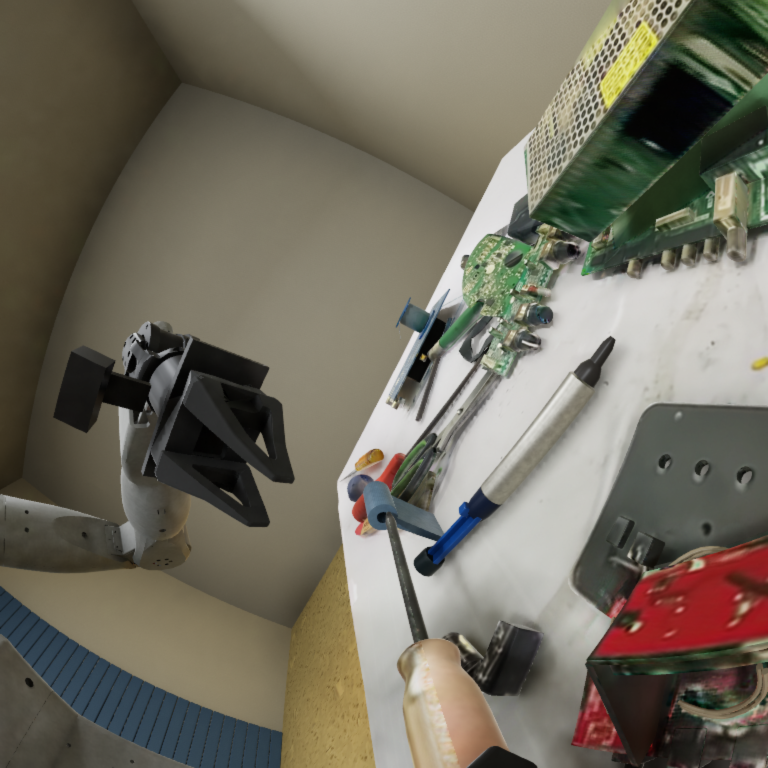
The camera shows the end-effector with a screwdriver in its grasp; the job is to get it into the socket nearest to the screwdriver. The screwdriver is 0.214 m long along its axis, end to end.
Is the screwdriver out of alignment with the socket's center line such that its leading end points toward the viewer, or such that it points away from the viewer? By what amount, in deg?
away, 1 degree
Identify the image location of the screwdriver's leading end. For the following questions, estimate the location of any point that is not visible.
[388, 513]
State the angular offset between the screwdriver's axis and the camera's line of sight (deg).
27 degrees
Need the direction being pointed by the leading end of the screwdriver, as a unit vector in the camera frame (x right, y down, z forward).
[-0.11, -0.12, 0.99]
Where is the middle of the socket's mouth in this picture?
[383, 517]
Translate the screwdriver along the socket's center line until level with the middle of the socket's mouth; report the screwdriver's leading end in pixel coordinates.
[388, 513]
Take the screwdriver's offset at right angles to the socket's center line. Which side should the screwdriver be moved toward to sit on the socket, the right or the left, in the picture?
left
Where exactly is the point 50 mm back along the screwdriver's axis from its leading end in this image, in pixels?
[400, 554]
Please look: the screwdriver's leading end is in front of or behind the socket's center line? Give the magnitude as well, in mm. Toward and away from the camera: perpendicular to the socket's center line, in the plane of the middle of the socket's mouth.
in front, 1.9 mm
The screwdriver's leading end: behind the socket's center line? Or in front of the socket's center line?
in front
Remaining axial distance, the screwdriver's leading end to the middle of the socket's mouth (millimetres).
0.4 mm
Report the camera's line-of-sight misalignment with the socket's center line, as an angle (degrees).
29 degrees
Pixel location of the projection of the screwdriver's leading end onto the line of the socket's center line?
[383, 517]
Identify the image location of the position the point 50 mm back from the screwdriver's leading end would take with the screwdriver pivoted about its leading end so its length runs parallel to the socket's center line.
[401, 555]
